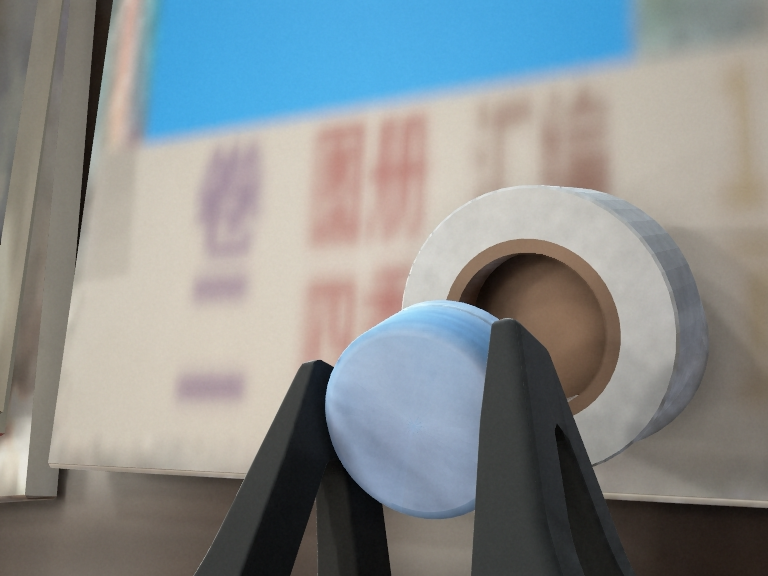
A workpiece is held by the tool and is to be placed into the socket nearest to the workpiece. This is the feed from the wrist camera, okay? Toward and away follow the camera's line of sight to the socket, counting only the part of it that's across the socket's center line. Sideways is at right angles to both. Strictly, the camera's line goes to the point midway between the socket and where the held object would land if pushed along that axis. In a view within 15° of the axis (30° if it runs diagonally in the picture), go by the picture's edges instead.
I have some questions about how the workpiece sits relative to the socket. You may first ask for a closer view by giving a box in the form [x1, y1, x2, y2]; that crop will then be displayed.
[320, 150, 670, 500]
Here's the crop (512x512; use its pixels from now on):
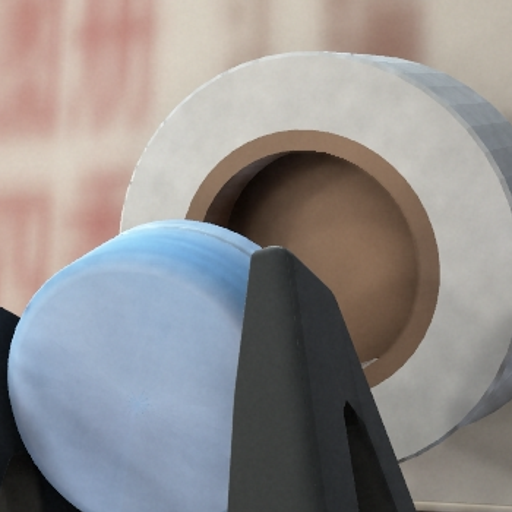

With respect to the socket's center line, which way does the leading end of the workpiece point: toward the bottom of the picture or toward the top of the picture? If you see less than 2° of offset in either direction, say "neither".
Up

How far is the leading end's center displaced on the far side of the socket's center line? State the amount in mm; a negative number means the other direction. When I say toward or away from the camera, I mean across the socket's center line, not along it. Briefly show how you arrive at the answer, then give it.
Leading end at [189, 352], socket at [302, 266]
Gap along the axis ≈ 34.1 mm
Pushed straight in, it lands at [299, 302]
Its miss has a component of 17.0 px to the far side
Scale that way ≈ 6.85 px/mm
Offset = 17.0 / 6.85 = 2.5 mm
Answer: +2.5

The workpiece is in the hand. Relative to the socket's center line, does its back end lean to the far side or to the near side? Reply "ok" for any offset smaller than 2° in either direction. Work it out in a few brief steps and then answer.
Leading end at [189, 352]
10 mm back along its center line: [157, 383]
If it were straight, that would be at [147, 372]
The difference has a component of 4.1 px to the near side
At about 8.28 px/mm, that's 4.1 / 8.28 = 0.5 mm
Its back end leans asin(0.5 / 10) = 3° that way, so its leading end points to the far side
Answer: Near side

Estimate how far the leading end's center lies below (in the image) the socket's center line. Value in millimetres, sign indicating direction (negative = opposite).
+4.5

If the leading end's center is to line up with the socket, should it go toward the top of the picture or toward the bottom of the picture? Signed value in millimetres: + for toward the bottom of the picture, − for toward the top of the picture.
-4.5
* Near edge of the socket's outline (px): [407, 221]
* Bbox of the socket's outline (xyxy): [197, 150, 418, 380]
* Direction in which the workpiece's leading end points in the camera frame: [0.41, -0.20, 0.89]
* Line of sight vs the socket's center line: 22°
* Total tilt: 9°
